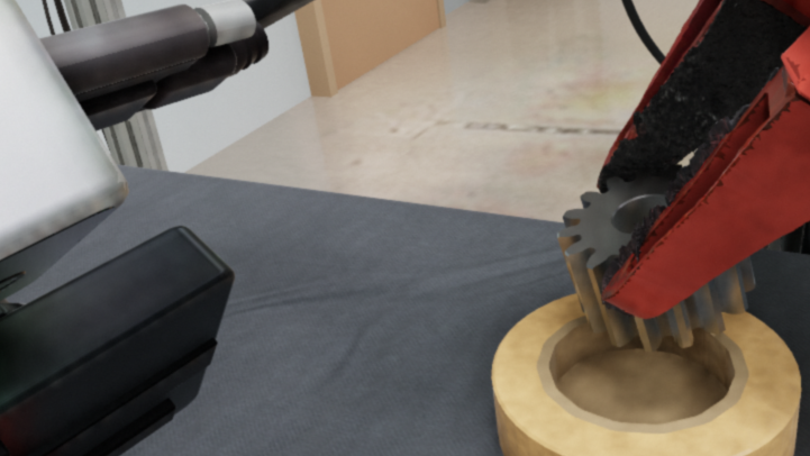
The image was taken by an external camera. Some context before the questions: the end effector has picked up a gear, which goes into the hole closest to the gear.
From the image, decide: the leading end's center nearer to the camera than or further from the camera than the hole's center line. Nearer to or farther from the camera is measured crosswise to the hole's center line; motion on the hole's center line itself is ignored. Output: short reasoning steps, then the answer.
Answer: Leading end at [665, 293], hole at [639, 363]
Gap along the axis ≈ 10.1 mm
Pushed straight in, it lands at [665, 326]
Its miss has a component of 38.1 px further from the camera
Scale that way ≈ 2.38 px/mm
Offset = 38.1 / 2.38 = 16.0 mm
Answer: Further
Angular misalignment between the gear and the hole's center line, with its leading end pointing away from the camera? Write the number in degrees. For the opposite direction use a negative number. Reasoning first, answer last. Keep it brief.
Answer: If it were straight, the gear would be seen about 57° from end-on
It's seen about 51° from end-on
Its top leans 57 - 51 = 6° nearer to the camera, so its leading end points further from the camera
Answer: +6
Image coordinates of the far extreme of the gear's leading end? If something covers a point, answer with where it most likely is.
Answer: [663, 243]
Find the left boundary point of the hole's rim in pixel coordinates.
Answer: [549, 359]
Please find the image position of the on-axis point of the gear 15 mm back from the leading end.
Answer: [653, 247]
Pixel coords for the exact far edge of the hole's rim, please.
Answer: [640, 312]
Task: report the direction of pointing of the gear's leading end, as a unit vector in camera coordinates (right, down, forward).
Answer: [0.35, 0.78, 0.51]
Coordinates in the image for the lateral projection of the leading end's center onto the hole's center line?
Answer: [639, 329]
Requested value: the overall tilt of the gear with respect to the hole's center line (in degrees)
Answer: 14
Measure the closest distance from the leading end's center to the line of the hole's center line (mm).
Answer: 17.2
